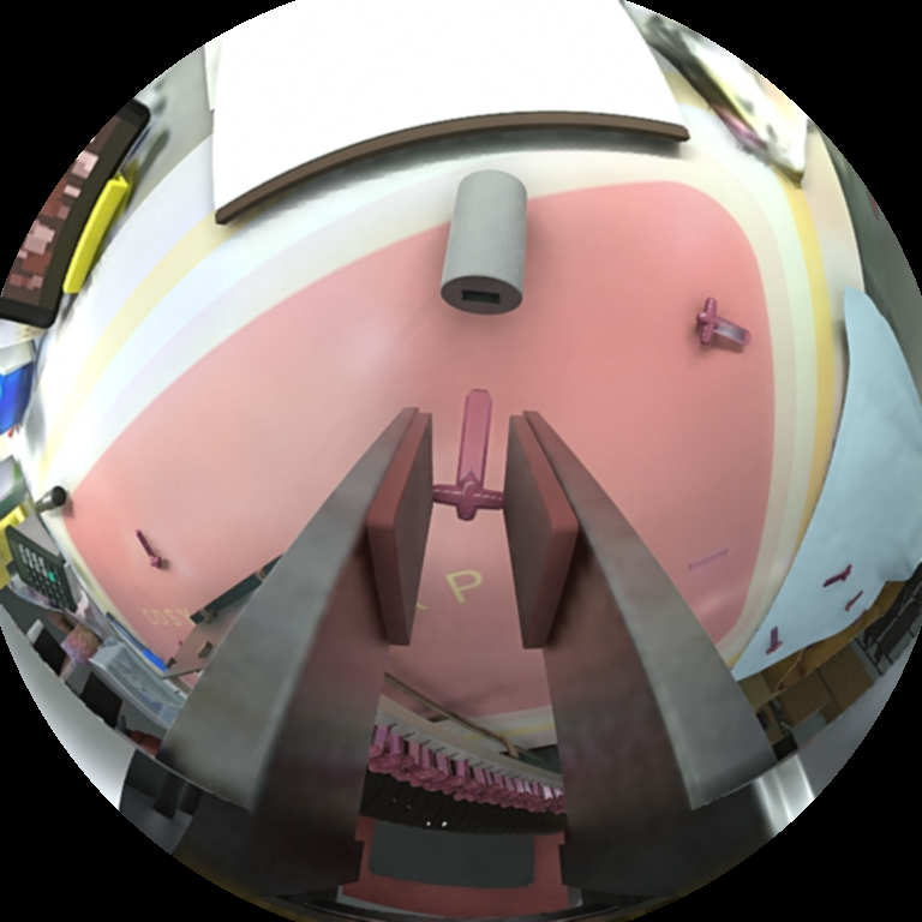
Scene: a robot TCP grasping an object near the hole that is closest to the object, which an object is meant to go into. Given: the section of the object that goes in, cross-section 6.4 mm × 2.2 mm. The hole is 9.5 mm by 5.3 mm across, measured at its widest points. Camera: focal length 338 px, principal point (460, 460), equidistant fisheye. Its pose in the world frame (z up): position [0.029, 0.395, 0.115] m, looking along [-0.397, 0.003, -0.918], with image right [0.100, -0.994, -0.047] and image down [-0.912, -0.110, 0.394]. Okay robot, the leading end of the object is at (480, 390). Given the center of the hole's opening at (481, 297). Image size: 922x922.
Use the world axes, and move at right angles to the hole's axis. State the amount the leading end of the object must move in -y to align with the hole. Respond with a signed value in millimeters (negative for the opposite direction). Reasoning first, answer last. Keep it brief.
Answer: Move right ≈ -2.1 mm, along [0.01, -1.00, 0.02]
Move away from the camera ≈ -4.4 mm, along [-0.42, -0.02, -0.91]
y: -2.1 × -1.0 + -4.4 × -0.02 = 2.2 mm
Answer: -2.2
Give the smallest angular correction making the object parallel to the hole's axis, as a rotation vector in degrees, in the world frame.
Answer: [0, 1, 0]
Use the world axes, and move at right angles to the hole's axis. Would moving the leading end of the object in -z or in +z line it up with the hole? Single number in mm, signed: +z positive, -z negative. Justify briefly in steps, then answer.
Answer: Move right ≈ -2.1 mm, along [0.01, -1.00, 0.02]
Move away from the camera ≈ -4.4 mm, along [-0.42, -0.02, -0.91]
z: -2.1 × 0.02 + -4.4 × -0.91 = 4.0 mm
Answer: 4.0
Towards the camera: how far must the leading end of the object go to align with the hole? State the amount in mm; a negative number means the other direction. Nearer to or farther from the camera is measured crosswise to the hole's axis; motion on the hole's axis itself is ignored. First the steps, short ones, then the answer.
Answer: Leading end at (480, 390), hole at (481, 297)
Gap along the axis ≈ 22.9 mm
Pushed straight in, it lands at (488, 305)
Its miss has a component of 8.1 px away from the camera
Scale that way ≈ 1.85 px/mm
Offset = 8.1 / 1.85 = 4.4 mm
Answer: 4.4
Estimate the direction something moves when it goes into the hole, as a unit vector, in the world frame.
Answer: [0.91, 0.00, -0.42]
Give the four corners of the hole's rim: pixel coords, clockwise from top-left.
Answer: (461, 289), (501, 294), (499, 304), (461, 300)
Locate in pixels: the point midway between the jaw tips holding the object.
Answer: (469, 462)
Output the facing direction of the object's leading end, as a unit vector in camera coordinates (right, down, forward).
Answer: [0.11, -0.99, 0.01]
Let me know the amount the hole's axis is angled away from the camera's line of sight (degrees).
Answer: 61
